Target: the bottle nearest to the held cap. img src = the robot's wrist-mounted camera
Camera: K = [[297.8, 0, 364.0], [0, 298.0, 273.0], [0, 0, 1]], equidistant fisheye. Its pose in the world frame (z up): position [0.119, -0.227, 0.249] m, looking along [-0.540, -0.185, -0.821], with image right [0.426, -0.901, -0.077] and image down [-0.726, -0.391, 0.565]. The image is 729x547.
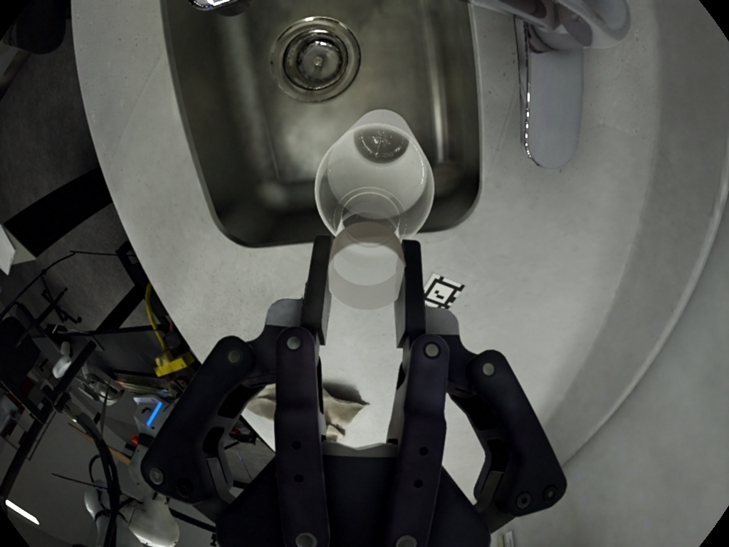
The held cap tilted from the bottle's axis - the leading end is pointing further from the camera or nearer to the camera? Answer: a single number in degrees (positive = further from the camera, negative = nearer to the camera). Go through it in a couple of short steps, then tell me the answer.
If it were straight, the held cap would be seen about 31° from end-on
It's seen about 29° from end-on
Its tail end leans 31 - 29 = 2° nearer to the camera, so its leading end points further from the camera
Answer: 2
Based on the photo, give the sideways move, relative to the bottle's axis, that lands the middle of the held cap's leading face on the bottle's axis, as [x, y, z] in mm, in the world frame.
[5.3, 2.4, 0.0]
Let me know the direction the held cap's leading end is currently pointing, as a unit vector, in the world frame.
[-0.07, 0.05, -1.00]
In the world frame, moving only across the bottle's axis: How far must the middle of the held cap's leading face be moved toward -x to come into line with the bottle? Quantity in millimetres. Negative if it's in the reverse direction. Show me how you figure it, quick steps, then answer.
Move to the right ≈ -0.6 mm, along [0.32, -0.95, 0.00]
Move further from the camera ≈ -5.8 mm, along [-0.95, -0.32, 0.00]
x: -0.6 × 0.32 + -5.8 × -0.95 = 5.3 mm
Answer: -5.3
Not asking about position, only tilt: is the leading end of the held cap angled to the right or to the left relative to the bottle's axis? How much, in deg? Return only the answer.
Left, 4°
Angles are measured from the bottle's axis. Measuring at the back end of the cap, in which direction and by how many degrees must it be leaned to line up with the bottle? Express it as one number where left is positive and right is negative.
+4°
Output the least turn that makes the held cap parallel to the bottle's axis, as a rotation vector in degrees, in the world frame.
[-3, -4, 0]
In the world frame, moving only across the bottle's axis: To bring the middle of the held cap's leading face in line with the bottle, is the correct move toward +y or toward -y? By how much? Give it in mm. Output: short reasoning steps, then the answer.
Move to the right ≈ -0.6 mm, along [0.32, -0.95, 0.00]
Move further from the camera ≈ -5.8 mm, along [-0.95, -0.32, 0.00]
y: -0.6 × -0.95 + -5.8 × -0.32 = 2.4 mm
Answer: +y, 2.4 mm
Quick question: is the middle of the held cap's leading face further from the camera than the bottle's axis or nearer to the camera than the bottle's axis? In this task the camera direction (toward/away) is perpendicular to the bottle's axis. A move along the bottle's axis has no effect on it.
Further
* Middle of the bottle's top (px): (369, 223)
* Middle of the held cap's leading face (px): (366, 255)
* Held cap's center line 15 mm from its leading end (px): (366, 275)
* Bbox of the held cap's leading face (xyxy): [330, 221, 402, 285]
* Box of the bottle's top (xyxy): [333, 188, 406, 254]
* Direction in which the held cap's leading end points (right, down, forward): [0.00, -0.53, 0.85]
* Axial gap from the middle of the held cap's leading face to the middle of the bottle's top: 18.4 mm
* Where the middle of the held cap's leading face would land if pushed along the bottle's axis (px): (369, 234)
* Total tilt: 5°
